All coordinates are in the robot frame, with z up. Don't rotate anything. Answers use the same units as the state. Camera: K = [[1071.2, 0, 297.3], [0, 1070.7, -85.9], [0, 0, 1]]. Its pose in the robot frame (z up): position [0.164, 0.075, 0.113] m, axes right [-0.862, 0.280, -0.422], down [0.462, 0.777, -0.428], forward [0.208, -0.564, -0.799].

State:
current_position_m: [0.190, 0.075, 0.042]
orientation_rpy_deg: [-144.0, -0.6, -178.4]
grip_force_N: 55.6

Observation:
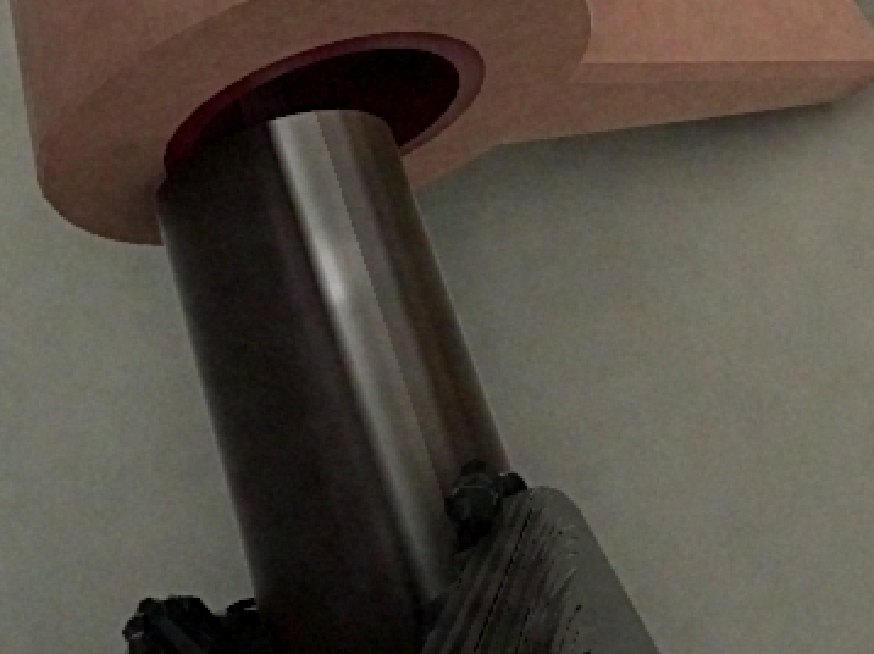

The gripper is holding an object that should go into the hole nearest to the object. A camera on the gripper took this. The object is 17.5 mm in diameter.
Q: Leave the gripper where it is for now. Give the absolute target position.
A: [0.190, 0.075, 0.042]
